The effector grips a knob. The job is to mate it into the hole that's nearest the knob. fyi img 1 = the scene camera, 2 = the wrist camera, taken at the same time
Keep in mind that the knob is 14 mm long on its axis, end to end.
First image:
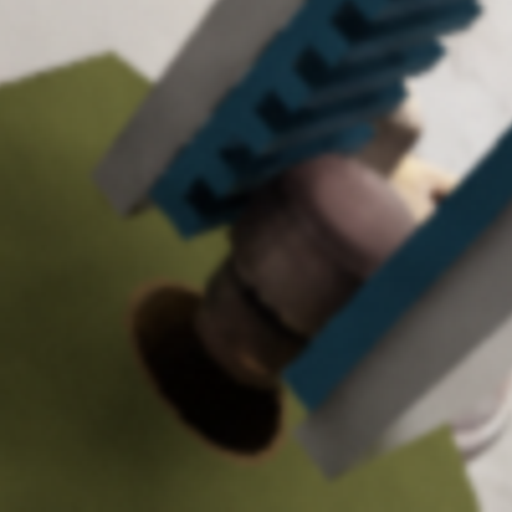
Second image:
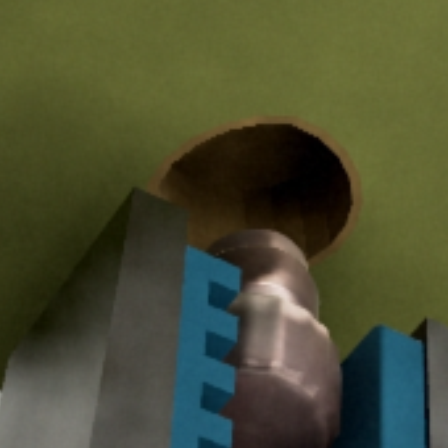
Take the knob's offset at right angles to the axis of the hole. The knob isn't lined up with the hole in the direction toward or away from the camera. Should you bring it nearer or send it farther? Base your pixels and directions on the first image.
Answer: Farther

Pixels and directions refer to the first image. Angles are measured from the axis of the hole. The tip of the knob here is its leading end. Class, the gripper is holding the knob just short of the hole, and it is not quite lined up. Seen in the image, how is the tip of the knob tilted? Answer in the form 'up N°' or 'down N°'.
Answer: down 6°

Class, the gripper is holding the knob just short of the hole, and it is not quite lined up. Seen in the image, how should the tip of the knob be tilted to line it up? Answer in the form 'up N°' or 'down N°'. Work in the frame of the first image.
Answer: up 6°

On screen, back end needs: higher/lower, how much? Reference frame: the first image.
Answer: Lower, 6°

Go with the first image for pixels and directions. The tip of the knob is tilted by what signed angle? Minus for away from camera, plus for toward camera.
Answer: -3°
